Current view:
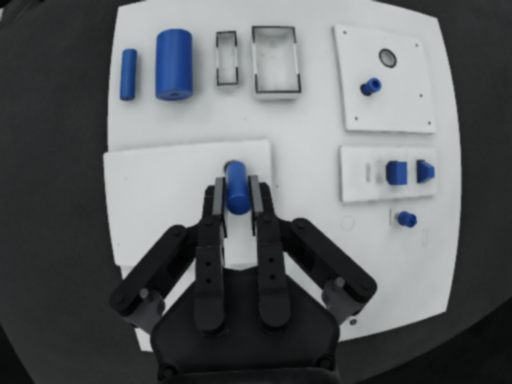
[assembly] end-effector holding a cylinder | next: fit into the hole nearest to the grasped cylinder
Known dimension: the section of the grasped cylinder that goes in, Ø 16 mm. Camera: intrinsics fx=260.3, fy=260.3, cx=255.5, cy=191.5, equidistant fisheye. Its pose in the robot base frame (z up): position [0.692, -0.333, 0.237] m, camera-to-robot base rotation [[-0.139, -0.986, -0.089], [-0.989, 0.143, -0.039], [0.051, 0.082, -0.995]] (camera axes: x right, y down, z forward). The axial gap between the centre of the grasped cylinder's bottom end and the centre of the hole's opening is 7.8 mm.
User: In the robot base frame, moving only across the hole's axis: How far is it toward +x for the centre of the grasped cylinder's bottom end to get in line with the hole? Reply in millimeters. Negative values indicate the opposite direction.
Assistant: 1
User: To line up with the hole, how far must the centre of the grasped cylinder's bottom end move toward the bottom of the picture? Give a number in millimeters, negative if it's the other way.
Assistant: 0
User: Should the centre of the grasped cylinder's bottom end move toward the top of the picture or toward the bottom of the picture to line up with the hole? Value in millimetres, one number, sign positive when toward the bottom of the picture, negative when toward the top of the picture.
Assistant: 0
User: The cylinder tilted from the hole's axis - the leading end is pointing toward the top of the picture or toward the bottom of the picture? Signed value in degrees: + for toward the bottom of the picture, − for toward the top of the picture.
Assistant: -27
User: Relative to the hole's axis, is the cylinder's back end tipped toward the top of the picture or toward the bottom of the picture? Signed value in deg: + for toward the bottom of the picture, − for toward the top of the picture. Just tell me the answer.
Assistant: 27
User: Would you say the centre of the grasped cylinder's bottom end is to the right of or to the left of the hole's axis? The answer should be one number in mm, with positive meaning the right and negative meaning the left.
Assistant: 3
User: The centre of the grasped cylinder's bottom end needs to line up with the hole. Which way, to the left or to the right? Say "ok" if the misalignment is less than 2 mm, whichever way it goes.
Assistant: Left
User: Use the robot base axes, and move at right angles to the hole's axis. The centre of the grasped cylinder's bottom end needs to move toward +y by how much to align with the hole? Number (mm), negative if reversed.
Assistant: 3
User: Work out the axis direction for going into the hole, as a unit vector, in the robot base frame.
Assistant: [0.00, 0.00, -1.00]
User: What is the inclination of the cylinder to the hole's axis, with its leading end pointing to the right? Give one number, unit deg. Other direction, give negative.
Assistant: -3
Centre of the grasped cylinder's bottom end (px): (236, 170)
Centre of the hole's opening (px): (233, 169)
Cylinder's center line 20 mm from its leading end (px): (237, 182)
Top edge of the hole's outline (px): (233, 159)
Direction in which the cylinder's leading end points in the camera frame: [-0.09, -0.52, 0.85]
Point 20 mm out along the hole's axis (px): (232, 169)
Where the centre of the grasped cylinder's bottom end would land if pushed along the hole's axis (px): (236, 170)
